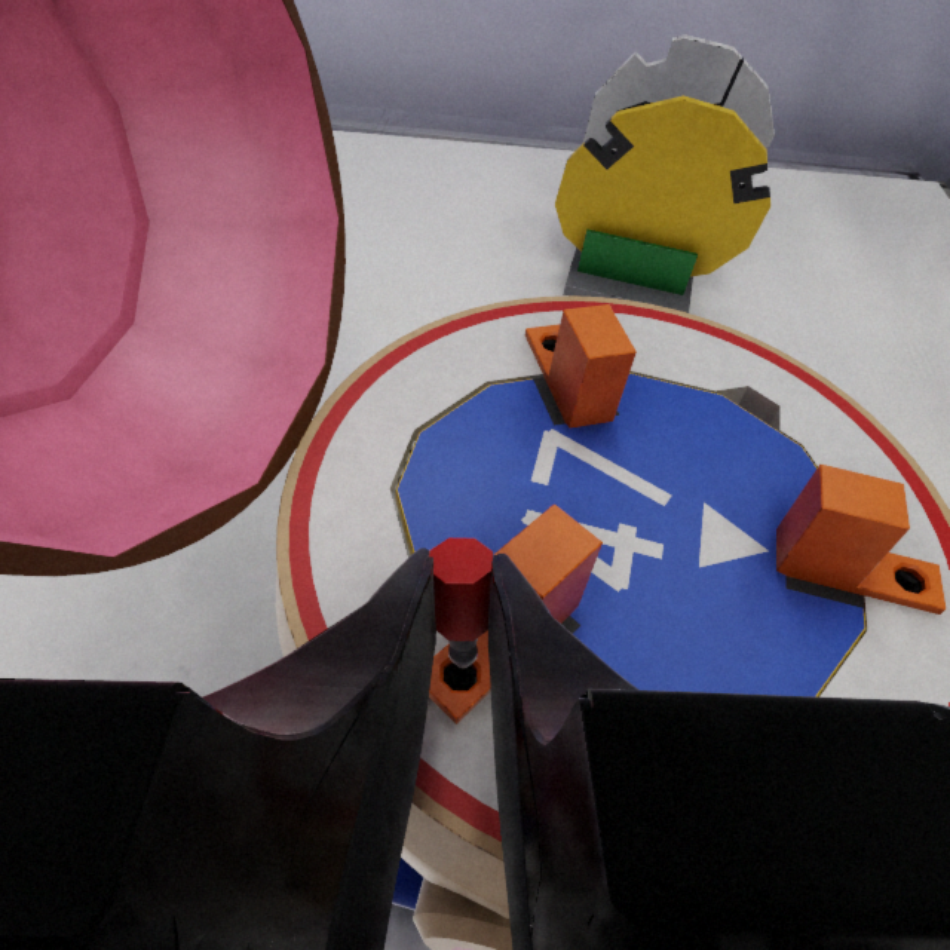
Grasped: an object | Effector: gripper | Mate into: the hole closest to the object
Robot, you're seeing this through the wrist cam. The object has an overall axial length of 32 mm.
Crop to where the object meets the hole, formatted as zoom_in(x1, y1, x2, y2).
zoom_in(350, 530, 560, 740)
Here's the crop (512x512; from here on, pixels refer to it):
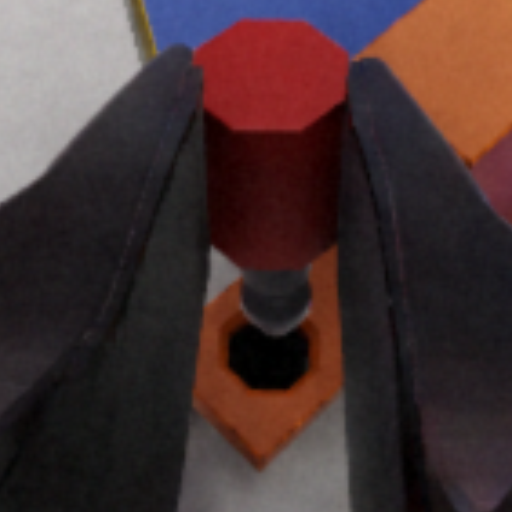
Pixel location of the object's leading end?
[277, 326]
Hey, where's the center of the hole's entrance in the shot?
[269, 347]
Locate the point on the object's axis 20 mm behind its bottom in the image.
[272, 172]
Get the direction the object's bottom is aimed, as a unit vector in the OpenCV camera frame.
[0.01, 0.77, 0.64]
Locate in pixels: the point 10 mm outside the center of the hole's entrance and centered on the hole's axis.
[278, 298]
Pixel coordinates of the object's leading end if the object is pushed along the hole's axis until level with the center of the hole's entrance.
[269, 371]
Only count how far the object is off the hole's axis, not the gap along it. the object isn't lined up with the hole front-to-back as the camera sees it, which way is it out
forward, toward the camera
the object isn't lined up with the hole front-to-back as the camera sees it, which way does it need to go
back, away from the camera
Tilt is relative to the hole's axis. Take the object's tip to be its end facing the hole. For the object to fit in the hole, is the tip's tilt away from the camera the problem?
No
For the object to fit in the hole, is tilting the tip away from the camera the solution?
Yes
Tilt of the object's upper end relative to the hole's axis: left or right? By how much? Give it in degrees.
7° left
